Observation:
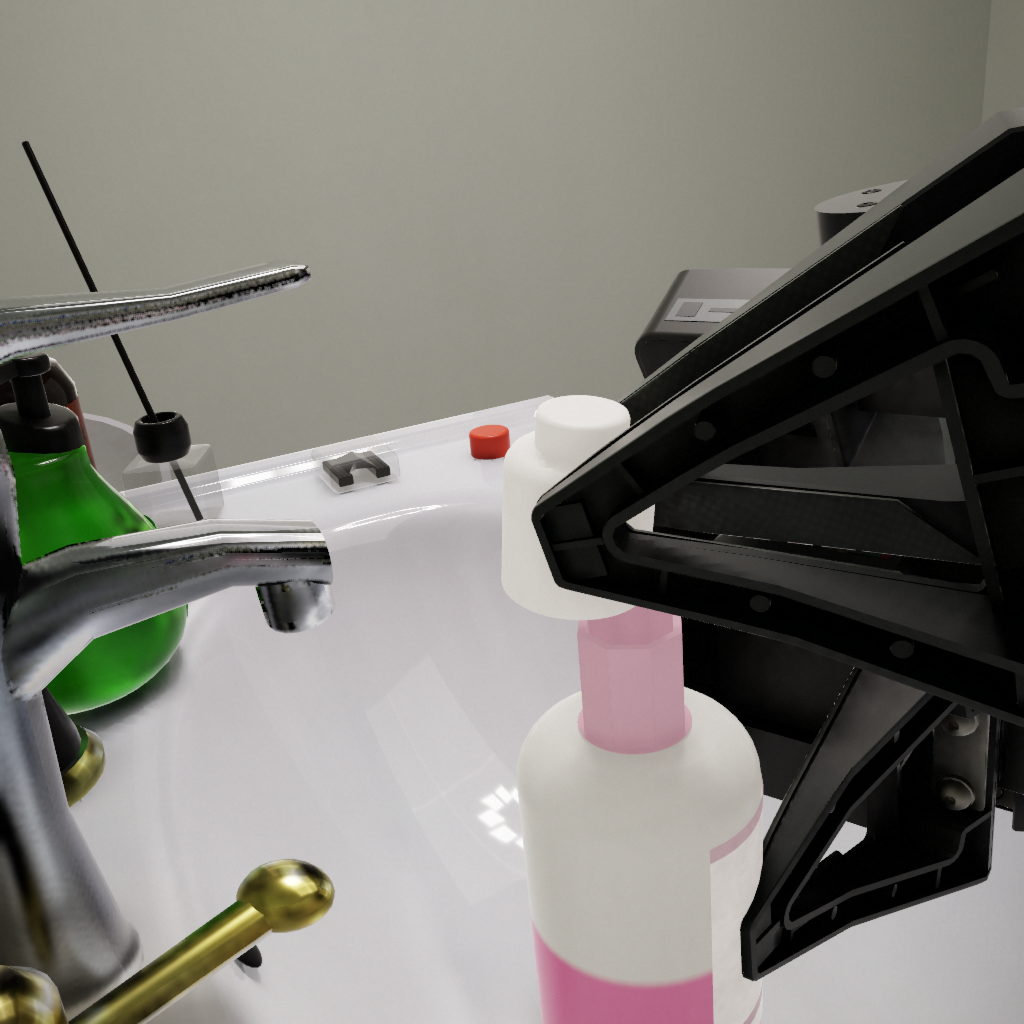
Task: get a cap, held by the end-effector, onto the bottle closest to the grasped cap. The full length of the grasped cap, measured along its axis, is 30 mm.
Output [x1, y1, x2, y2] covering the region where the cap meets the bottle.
[250, 300, 700, 750]
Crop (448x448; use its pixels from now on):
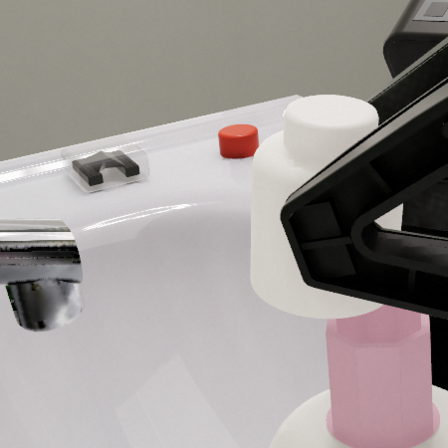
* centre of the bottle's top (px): [378, 321]
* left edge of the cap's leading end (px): [250, 276]
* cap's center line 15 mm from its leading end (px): [327, 196]
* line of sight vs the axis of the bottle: 61 degrees
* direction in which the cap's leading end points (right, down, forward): [-0.02, 0.89, 0.46]
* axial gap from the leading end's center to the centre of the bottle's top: 10.7 mm
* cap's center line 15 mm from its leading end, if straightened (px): [317, 193]
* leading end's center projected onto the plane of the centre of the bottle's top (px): [327, 336]
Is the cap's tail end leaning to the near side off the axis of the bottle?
yes
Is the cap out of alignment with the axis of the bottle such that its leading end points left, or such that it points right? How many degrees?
6 degrees left
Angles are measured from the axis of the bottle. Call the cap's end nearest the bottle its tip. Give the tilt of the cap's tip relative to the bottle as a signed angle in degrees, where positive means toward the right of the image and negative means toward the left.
-6°
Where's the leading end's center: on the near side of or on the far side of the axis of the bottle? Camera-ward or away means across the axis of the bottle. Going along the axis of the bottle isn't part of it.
near side
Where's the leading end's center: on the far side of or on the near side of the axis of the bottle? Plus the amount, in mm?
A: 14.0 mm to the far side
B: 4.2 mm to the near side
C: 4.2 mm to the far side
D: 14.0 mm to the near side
B
